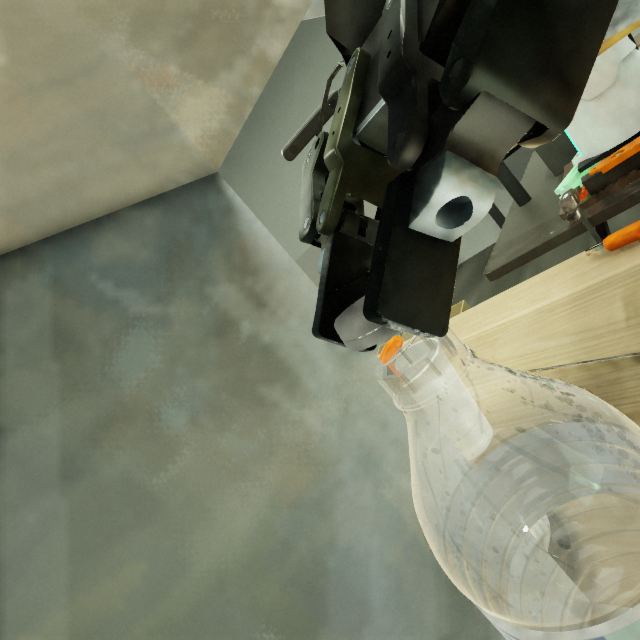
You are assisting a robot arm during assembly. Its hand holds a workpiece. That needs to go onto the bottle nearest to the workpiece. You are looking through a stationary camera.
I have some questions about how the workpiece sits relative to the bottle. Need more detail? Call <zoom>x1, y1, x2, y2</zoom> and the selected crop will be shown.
<zoom>340, 270, 480, 410</zoom>
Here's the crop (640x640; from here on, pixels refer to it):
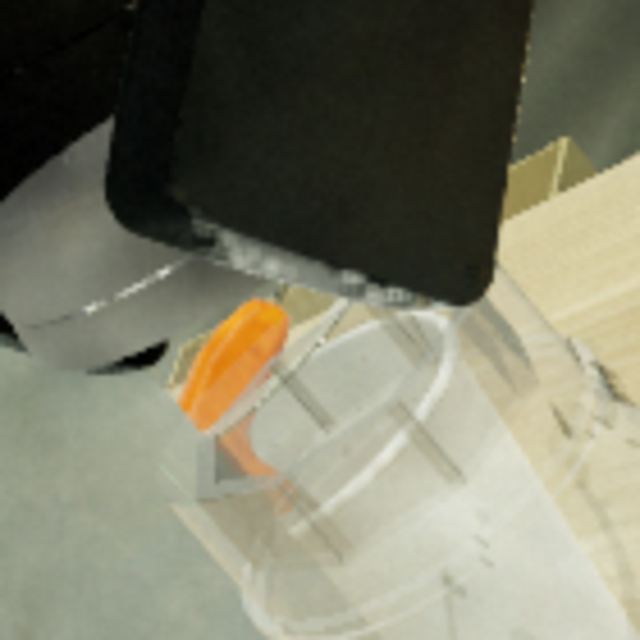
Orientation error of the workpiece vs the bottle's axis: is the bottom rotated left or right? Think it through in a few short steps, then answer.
Bottom at (213, 256)
10 mm back along its center line: (129, 125)
If it were straight, that would be at (112, 138)
The difference has a component of 20.7 px right
At about 15.93 px/mm, that's 20.7 / 15.93 = 1.3 mm
Its top leans asin(1.3 / 10) = 7° that way, so its bottom points left
Answer: Left
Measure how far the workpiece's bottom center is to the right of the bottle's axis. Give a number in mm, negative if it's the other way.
-0.4
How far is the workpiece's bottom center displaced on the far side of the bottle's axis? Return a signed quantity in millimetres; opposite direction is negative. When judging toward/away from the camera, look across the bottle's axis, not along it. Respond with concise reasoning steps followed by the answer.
Bottom at (213, 256), bottle at (326, 379)
Gap along the axis ≈ 8.2 mm
Pushed straight on, it lands at (293, 351)
Its miss has a component of 42.9 px to the far side
Scale that way ≈ 5.02 px/mm
Offset = 42.9 / 5.02 = 8.5 mm
Answer: +8.5
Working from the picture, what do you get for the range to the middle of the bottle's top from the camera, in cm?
10.7 cm
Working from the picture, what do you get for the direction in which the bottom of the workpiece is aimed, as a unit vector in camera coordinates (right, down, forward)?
[0.55, 0.83, 0.12]
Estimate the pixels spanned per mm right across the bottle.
16.9
